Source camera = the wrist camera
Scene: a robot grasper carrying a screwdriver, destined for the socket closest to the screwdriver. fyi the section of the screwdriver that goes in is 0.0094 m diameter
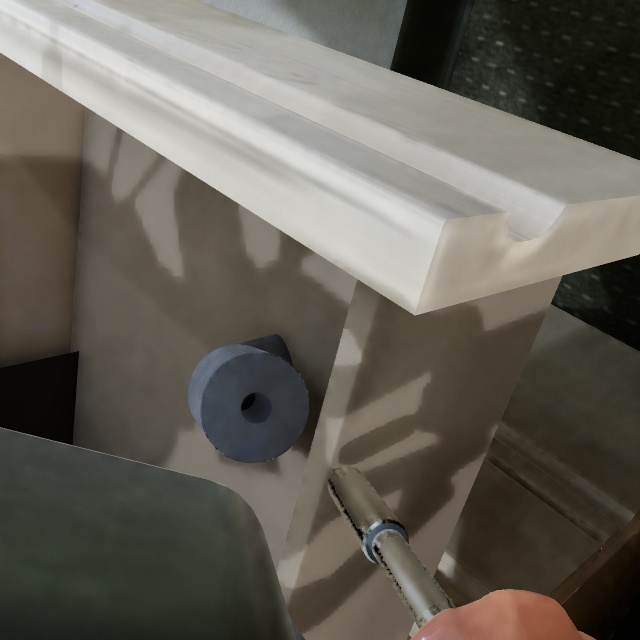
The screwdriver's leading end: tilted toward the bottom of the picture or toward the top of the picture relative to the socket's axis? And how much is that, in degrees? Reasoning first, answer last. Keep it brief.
Leading end at [336, 469]
50 mm back along its center line: [392, 552]
If it were straight, that would be at [420, 534]
The difference has a component of 15.2 px toward the bottom of the picture
At about 5.17 px/mm, that's 15.2 / 5.17 = 2.9 mm
Its rear end leans asin(2.9 / 50) = 3° that way, so its leading end points toward the top of the picture
Answer: 3° up

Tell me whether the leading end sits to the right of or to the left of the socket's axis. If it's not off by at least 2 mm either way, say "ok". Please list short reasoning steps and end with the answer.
Leading end at [336, 469], socket at [256, 407]
Gap along the axis ≈ 100.3 mm
Pushed straight in, it lands at [255, 407]
Its miss has a component of 0.5 px to the left
Scale that way ≈ 2.45 px/mm
Offset = 0.5 / 2.45 = 0.2 mm
Answer: ok

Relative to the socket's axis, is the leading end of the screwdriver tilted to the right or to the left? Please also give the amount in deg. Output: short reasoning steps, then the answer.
Leading end at [336, 469]
50 mm back along its center line: [392, 552]
If it were straight, that would be at [420, 534]
The difference has a component of 27.0 px to the left
At about 4.84 px/mm, that's 27.0 / 4.84 = 5.6 mm
Its rear end leans asin(5.6 / 50) = 6° that way, so its leading end points to the right
Answer: 6° right

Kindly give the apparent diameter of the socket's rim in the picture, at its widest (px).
32

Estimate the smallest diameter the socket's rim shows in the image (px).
30

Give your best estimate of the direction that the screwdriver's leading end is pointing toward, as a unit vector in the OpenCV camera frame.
[-0.19, -0.10, 0.98]

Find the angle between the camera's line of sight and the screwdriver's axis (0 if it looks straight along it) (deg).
22

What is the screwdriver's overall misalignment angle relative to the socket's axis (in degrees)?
7
